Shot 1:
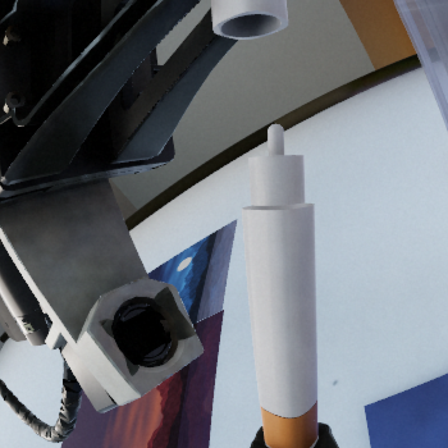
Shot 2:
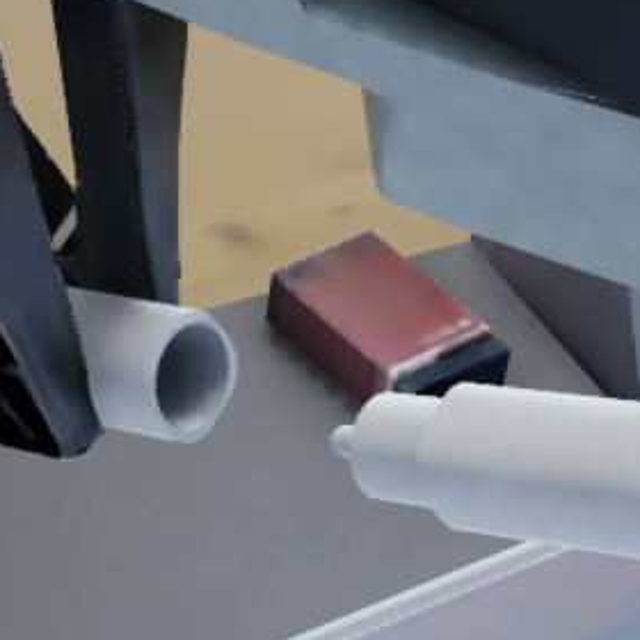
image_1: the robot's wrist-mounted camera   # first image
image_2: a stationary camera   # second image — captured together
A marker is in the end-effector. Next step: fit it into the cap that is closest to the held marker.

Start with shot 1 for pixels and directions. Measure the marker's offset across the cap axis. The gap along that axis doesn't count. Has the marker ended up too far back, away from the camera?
Yes
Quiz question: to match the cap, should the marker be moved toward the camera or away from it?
Toward it
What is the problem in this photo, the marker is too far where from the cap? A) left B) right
B
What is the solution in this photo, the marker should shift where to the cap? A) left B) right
A
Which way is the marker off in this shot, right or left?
It's off to the right.
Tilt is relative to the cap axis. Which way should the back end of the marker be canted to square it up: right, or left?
It should be canted right.
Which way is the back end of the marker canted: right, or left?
It's canted left.
